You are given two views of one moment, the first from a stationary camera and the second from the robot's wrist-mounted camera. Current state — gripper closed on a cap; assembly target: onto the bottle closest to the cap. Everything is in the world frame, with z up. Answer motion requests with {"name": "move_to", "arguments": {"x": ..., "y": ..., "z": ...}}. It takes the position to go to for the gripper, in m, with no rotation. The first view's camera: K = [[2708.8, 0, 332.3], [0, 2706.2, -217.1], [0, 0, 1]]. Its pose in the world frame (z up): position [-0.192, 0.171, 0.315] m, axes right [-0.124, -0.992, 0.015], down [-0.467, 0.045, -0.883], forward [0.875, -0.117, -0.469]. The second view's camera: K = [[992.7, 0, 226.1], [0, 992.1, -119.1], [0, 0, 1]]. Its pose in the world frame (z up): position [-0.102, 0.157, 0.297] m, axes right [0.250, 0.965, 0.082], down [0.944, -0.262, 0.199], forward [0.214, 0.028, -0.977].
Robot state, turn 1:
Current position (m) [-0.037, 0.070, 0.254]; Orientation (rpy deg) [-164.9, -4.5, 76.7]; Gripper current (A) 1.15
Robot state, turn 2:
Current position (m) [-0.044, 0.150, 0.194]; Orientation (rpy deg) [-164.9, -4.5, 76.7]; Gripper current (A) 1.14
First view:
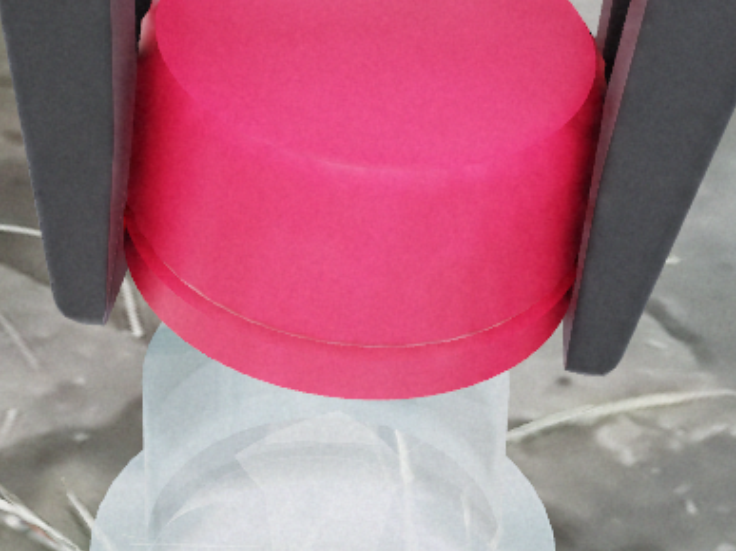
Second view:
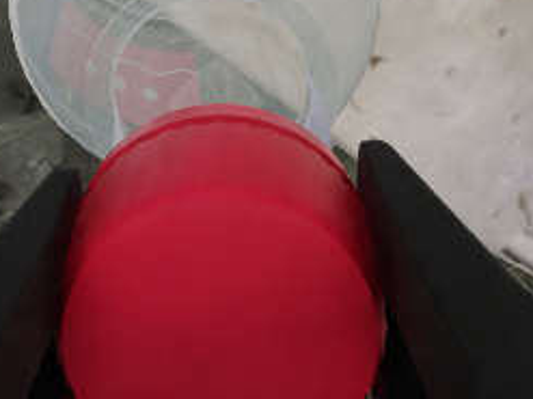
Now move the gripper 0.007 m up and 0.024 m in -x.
{"name": "move_to", "arguments": {"x": -0.068, "y": 0.150, "z": 0.201}}
